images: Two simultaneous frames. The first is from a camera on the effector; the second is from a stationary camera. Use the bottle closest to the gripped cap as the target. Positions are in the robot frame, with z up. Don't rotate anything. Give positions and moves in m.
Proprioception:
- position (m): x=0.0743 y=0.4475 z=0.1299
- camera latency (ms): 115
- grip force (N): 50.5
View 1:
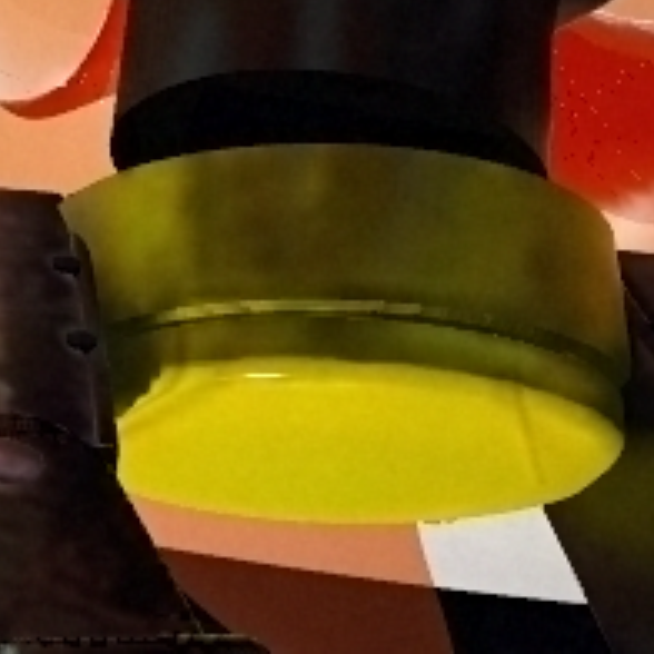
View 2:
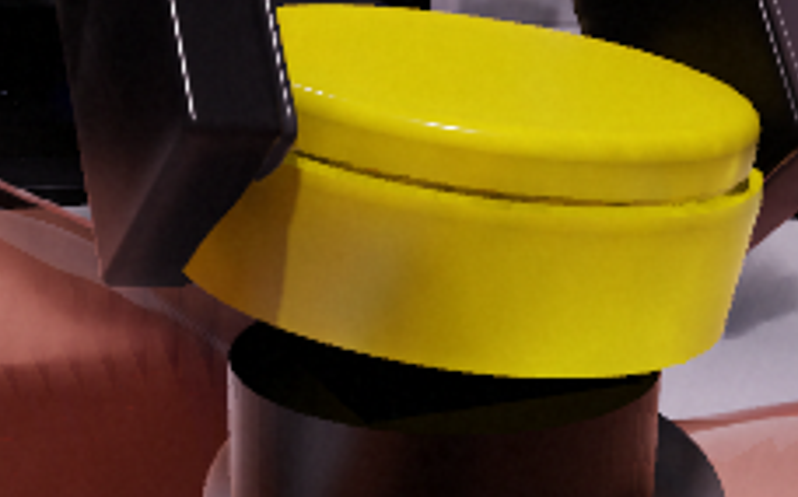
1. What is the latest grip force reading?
50.5 N
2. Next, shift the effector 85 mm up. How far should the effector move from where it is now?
x=0.0000 y=0.0000 z=0.0850
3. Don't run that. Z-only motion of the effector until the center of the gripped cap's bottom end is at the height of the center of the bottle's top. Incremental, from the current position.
x=0.0000 y=0.0000 z=-0.0061
